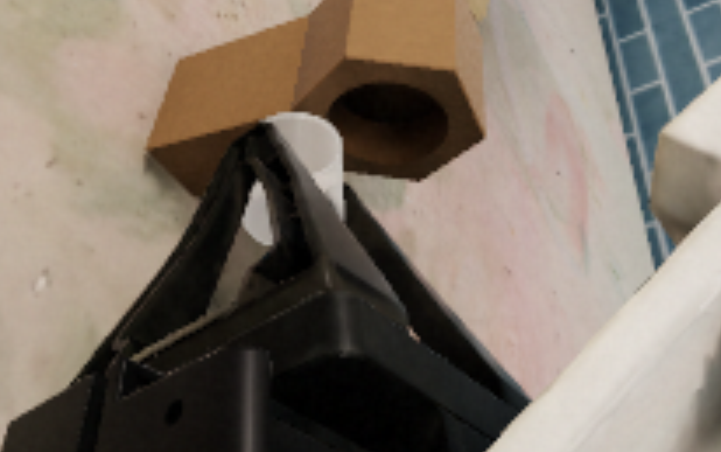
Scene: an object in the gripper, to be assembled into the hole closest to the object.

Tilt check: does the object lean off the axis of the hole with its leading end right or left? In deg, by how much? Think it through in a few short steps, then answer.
Leading end at [294, 147]
10 mm back along its center line: [293, 174]
If it were straight, that would be at [288, 176]
The difference has a component of 4.6 px right
At about 3.84 px/mm, that's 4.6 / 3.84 = 1.2 mm
Its rear end leans asin(1.2 / 10) = 7° that way, so its leading end points left
Answer: 7° left
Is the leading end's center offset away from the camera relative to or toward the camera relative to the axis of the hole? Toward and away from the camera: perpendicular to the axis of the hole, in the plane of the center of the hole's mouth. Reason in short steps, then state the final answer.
Leading end at [294, 147], hole at [386, 125]
Gap along the axis ≈ 2.2 mm
Pushed straight in, it lands at [295, 141]
Its miss has a component of 26.8 px away from the camera
Scale that way ≈ 2.47 px/mm
Offset = 26.8 / 2.47 = 10.9 mm
Answer: away
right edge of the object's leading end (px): [341, 149]
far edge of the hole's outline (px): [378, 162]
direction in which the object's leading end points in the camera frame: [0.02, -0.72, 0.70]
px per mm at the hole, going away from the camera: 2.6
